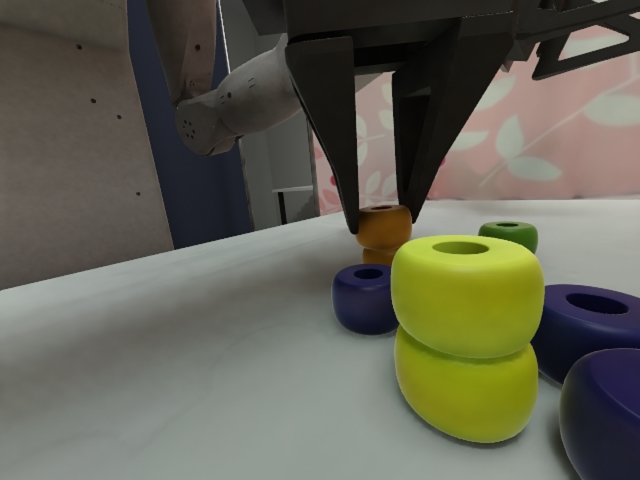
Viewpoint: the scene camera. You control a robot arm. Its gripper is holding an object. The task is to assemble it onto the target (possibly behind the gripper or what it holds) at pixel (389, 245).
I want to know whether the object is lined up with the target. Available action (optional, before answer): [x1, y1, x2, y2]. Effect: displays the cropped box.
[330, 160, 450, 280]
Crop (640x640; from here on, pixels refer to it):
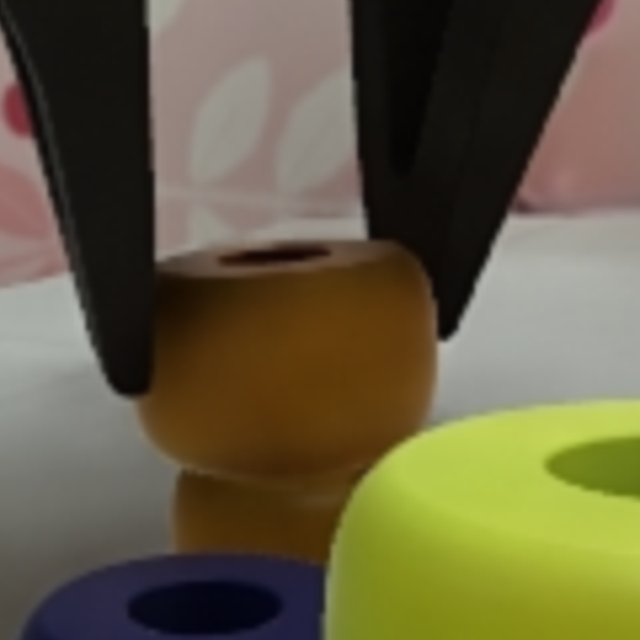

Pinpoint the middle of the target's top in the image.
(317, 454)

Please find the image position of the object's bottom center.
(282, 445)

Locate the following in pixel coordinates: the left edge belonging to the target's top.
(182, 457)

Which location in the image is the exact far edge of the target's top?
(314, 422)

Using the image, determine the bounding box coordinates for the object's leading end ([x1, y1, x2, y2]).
[149, 412, 423, 484]

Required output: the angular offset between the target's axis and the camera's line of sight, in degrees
75

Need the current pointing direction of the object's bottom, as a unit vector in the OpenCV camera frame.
[0.11, 0.97, 0.24]

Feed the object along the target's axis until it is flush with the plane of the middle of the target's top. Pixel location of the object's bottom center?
(283, 447)
